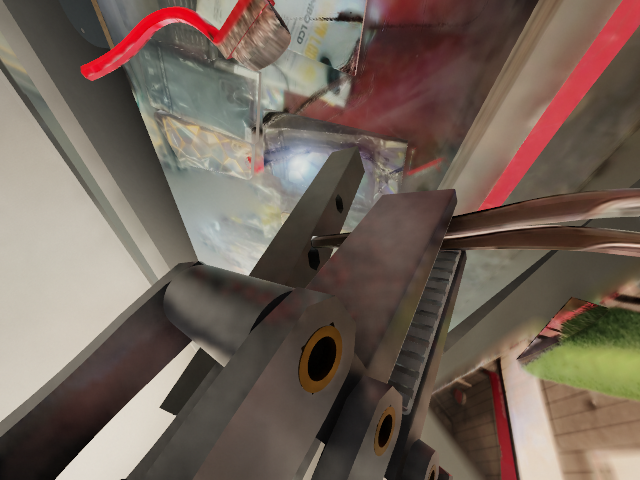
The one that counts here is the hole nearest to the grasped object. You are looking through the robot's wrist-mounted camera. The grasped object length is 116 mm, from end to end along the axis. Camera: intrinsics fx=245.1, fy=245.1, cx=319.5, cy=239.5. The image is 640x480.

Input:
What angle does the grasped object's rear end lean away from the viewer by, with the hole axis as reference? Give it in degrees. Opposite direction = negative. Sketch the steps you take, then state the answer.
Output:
If it were straight, the grasped object would be seen about 60° from end-on
It's seen about 55° from end-on
Its rear end leans 60 - 55 = 5° toward the viewer, so its leading end points away from the viewer
Answer: -5
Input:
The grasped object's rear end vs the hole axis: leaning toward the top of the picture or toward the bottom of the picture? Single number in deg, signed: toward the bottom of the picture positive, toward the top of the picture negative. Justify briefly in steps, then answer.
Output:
Leading end at (313, 242)
50 mm back along its center line: (440, 235)
If it were straight, that would be at (441, 233)
The difference has a component of 1.9 px toward the bottom of the picture
At about 3.01 px/mm, that's 1.9 / 3.01 = 0.6 mm
Its rear end leans asin(0.6 / 50) = 1° that way, so its leading end points toward the top of the picture
Answer: 1
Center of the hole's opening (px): (314, 258)
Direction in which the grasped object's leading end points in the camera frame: [-0.83, 0.05, 0.55]
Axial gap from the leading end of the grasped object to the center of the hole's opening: 1.5 mm
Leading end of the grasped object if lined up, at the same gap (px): (317, 258)
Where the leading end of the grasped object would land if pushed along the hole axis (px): (310, 242)
